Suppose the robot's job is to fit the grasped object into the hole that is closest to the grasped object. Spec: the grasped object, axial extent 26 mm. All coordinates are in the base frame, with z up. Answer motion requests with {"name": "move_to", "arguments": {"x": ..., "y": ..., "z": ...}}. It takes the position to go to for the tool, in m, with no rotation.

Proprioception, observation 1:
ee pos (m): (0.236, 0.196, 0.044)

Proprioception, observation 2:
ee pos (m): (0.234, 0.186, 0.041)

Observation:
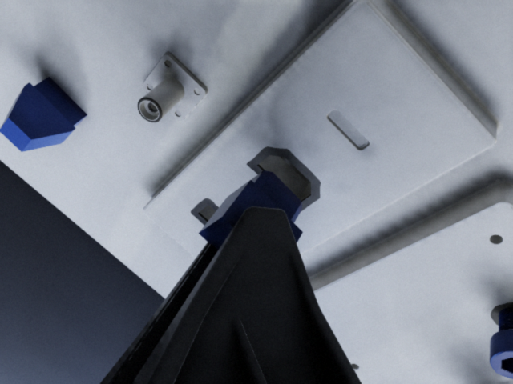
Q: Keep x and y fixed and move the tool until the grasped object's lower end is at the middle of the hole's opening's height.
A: {"name": "move_to", "arguments": {"x": 0.234, "y": 0.186, "z": 0.031}}
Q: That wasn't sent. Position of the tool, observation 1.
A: (0.236, 0.196, 0.044)
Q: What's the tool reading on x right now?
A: 0.234
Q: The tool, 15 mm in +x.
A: {"name": "move_to", "arguments": {"x": 0.249, "y": 0.186, "z": 0.041}}
